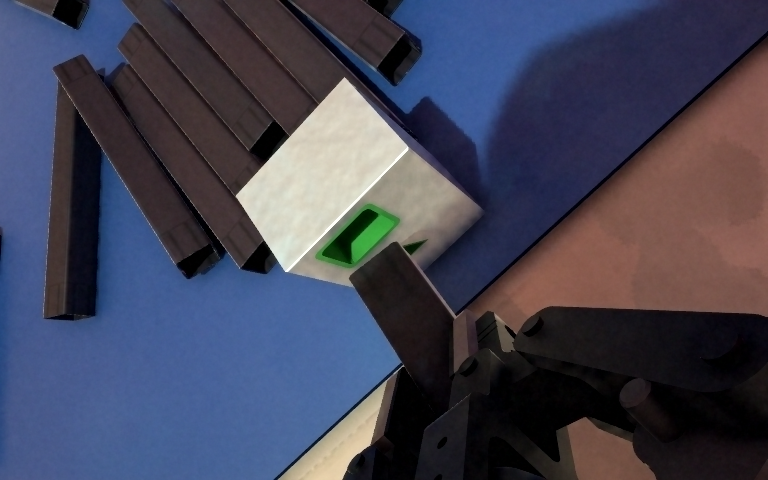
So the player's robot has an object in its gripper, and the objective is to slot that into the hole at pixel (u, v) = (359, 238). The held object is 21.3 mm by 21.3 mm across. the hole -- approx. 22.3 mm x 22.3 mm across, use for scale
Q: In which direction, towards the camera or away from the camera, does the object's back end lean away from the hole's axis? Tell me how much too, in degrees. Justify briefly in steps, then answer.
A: Leading end at [382, 268]
30 mm back along its center line: [428, 335]
If it were straight, that would be at [432, 334]
The difference has a component of 2.4 px towards the camera
At about 0.82 px/mm, that's 2.4 / 0.82 = 2.9 mm
Its back end leans asin(2.9 / 30) = 6° that way, so its leading end points away from the camera
Answer: towards, 6°

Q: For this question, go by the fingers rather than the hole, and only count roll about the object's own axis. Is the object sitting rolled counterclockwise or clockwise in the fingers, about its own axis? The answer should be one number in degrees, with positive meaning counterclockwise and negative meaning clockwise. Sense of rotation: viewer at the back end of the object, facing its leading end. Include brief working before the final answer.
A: Across its leading end, its midline runs from [358, 287] to [406, 250]
Square in the fingers, that would run from [362, 288] to [402, 248]
So it's rolled about 14° clockwise
Answer: -14

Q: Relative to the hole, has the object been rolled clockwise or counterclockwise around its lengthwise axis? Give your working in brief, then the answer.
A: Across its leading end, its midline runs from [358, 287] to [406, 250]
Matched to the hole, that would run from [361, 288] to [403, 248]
So it's rolled about 10° clockwise
Answer: clockwise

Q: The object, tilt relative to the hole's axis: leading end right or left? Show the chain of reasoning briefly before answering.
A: Leading end at [382, 268]
30 mm back along its center line: [428, 335]
If it were straight, that would be at [432, 334]
The difference has a component of 3.8 px left
At about 3.05 px/mm, that's 3.8 / 3.05 = 1.2 mm
Its back end leans asin(1.2 / 30) = 2° that way, so its leading end points right
Answer: right

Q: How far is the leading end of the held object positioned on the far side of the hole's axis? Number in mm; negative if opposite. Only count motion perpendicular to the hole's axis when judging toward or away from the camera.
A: +12.6

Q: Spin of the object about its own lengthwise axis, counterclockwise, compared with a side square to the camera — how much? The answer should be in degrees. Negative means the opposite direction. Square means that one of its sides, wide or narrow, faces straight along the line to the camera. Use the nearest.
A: +6
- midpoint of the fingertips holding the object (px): [451, 375]
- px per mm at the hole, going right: 2.9
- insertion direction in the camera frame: [-0.56, -0.70, 0.44]
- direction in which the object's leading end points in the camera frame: [-0.50, -0.69, 0.53]
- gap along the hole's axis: 8.8 mm
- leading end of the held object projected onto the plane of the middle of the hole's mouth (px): [369, 251]
